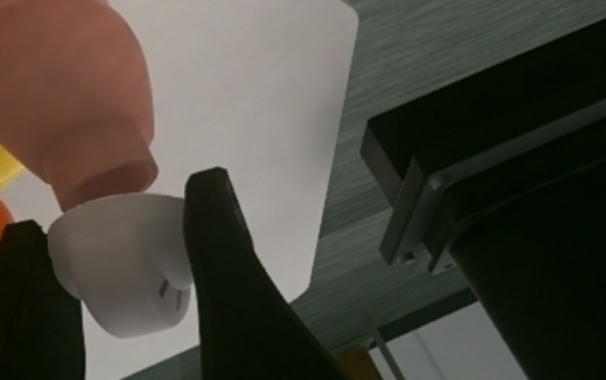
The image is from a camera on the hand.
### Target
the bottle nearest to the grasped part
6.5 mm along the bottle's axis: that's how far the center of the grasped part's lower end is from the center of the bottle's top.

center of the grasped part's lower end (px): (126, 223)
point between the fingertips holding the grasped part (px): (130, 239)
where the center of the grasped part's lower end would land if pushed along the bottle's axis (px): (112, 192)
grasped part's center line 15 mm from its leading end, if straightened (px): (160, 299)
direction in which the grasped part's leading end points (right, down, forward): [-0.10, -0.85, 0.52]
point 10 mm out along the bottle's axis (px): (131, 238)

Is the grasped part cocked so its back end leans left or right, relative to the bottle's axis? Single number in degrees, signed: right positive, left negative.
-16
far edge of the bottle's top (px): (118, 208)
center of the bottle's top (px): (110, 189)
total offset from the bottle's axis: 1.7 mm
